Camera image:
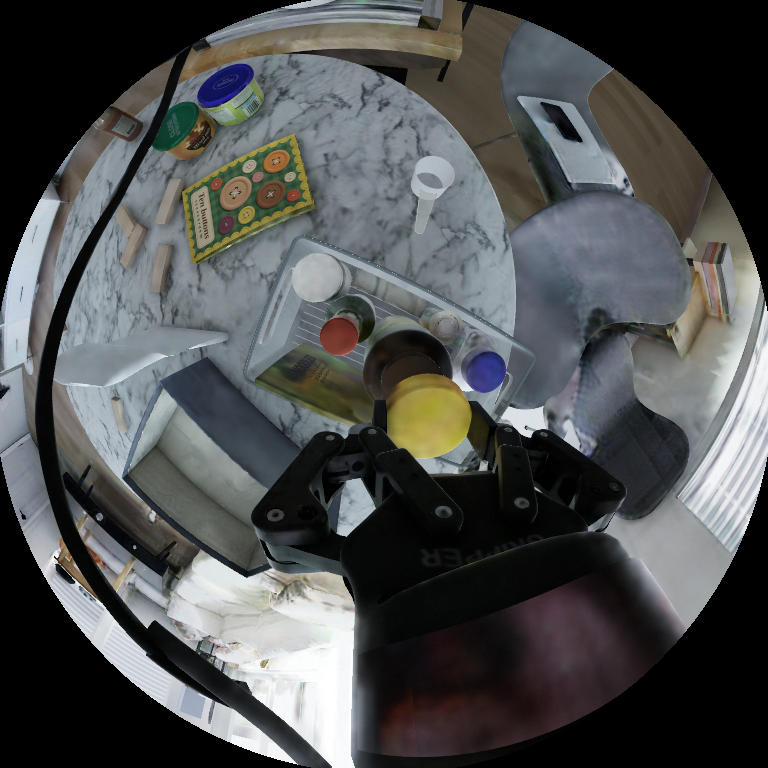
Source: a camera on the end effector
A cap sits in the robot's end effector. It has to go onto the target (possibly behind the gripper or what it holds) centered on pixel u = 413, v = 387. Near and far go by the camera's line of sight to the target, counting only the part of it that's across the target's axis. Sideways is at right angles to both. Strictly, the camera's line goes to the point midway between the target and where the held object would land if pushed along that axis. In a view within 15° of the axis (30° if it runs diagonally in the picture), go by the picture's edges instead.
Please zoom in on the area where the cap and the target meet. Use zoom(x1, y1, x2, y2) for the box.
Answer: zoom(330, 330, 490, 490)
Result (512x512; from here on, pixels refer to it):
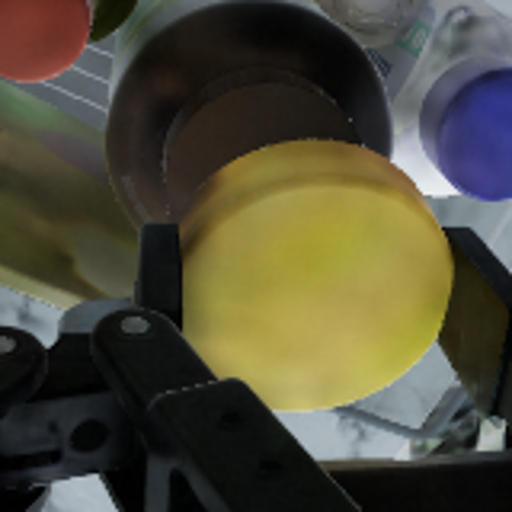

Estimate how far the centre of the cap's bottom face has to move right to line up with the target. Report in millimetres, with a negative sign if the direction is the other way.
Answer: -1

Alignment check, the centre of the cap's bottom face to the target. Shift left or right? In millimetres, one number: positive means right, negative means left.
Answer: -1

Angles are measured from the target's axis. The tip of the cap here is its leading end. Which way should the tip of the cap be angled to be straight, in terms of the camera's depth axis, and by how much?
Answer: Away from the camera, 7°

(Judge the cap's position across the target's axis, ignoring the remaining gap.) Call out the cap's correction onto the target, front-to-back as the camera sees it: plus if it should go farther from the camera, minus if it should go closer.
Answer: -3 mm

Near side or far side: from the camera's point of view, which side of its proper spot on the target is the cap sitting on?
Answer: Far side
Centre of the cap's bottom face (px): (302, 263)
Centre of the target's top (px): (267, 182)
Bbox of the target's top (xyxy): [163, 81, 367, 276]
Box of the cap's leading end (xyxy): [164, 139, 435, 367]
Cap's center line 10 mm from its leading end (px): (310, 293)
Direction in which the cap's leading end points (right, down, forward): [-0.03, -0.47, 0.88]
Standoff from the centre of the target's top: 38 mm
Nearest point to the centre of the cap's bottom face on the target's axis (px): (294, 250)
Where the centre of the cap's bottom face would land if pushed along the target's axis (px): (274, 194)
